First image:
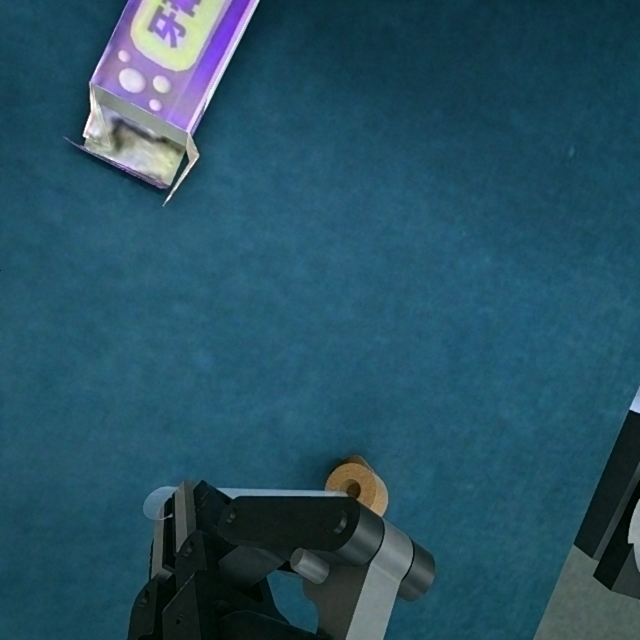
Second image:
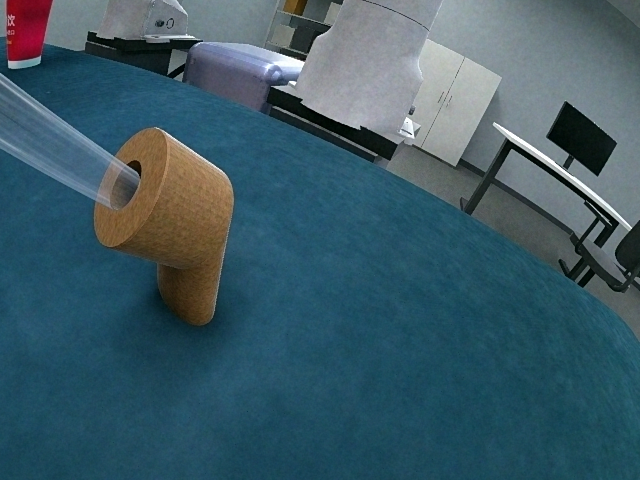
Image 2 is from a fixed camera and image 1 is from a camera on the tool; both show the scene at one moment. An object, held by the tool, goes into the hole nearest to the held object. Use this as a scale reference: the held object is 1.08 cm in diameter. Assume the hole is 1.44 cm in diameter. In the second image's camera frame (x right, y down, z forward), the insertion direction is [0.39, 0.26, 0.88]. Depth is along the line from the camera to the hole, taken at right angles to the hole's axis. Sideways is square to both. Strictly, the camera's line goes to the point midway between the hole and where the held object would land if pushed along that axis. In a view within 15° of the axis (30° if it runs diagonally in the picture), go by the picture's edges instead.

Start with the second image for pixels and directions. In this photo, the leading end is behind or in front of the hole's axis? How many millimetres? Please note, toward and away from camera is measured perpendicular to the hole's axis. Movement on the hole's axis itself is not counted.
in front, 8 mm
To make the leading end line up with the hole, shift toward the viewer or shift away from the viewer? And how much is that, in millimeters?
away, 8 mm
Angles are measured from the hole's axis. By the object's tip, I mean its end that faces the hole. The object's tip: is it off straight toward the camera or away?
Away, by 10°.
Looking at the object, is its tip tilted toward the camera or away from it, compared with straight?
away
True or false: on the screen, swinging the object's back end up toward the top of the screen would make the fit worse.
True
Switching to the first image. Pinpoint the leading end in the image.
(340, 500)
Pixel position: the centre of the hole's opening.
(350, 490)
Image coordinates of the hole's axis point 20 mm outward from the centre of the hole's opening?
(339, 483)
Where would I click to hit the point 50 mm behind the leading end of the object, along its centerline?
(310, 500)
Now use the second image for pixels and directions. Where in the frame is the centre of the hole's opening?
(125, 184)
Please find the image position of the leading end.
(124, 190)
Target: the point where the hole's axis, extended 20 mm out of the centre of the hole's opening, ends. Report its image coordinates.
(64, 154)
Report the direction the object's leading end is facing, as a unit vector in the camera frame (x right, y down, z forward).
[0.21, 0.27, 0.94]
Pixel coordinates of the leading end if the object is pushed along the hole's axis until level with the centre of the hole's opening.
(135, 195)
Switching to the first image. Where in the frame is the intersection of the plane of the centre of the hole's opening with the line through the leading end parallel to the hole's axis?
(342, 501)
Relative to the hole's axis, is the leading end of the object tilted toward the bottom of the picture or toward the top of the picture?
up
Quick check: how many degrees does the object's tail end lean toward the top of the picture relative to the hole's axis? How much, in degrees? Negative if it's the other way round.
-10
